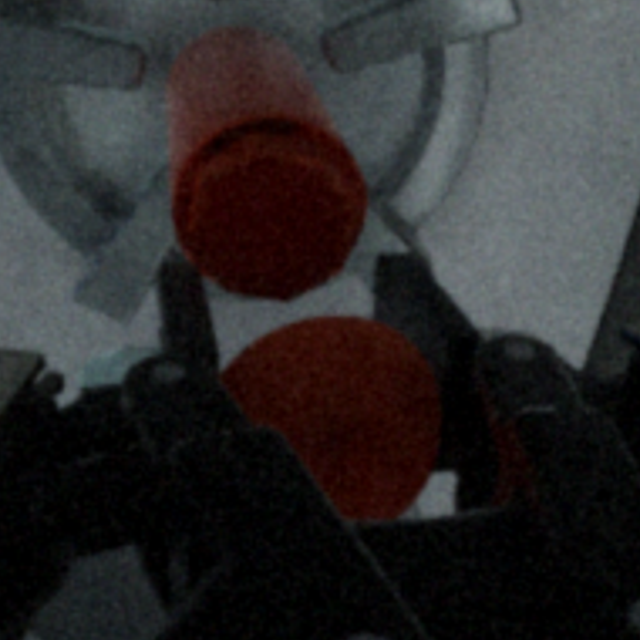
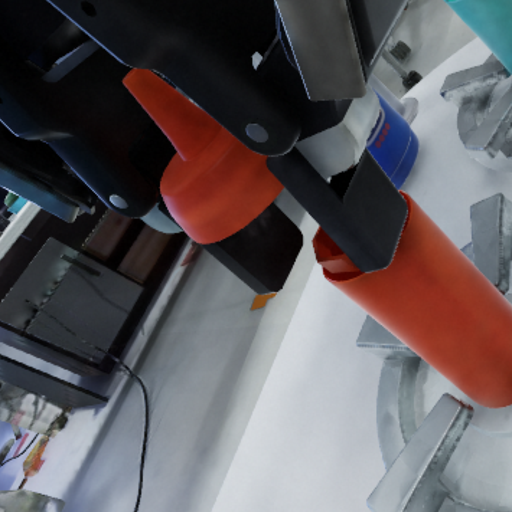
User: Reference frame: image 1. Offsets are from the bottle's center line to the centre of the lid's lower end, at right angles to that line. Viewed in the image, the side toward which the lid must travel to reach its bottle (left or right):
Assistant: Left

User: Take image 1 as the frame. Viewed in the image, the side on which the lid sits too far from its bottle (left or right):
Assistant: Right

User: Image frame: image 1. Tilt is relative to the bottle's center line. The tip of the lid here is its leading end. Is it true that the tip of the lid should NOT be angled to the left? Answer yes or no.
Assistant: yes

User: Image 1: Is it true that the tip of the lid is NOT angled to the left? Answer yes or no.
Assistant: no

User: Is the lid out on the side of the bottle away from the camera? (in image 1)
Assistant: Yes

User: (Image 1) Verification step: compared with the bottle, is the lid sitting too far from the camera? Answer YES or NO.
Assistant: YES
